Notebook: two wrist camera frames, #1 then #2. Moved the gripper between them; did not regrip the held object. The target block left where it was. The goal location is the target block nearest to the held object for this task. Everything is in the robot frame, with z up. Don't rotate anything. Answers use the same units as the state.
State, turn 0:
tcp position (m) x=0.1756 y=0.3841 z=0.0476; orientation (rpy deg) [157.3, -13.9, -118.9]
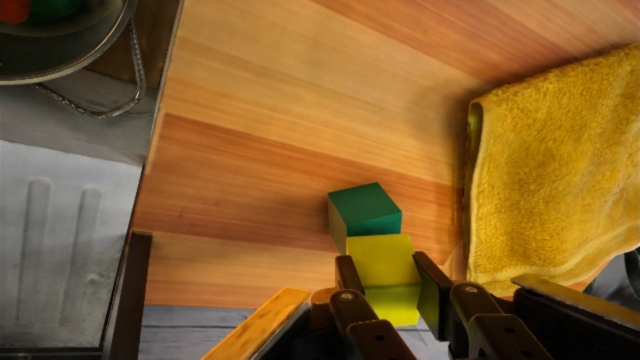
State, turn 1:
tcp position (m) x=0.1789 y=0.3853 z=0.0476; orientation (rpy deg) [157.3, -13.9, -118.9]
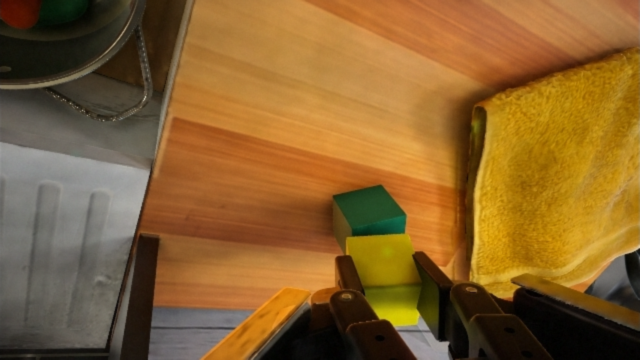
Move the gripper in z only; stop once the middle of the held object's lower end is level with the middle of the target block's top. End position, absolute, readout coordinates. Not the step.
x=0.1789 y=0.3853 z=0.0414
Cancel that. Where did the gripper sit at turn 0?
x=0.1756 y=0.3841 z=0.0476
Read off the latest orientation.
[157.3, -13.9, -118.9]
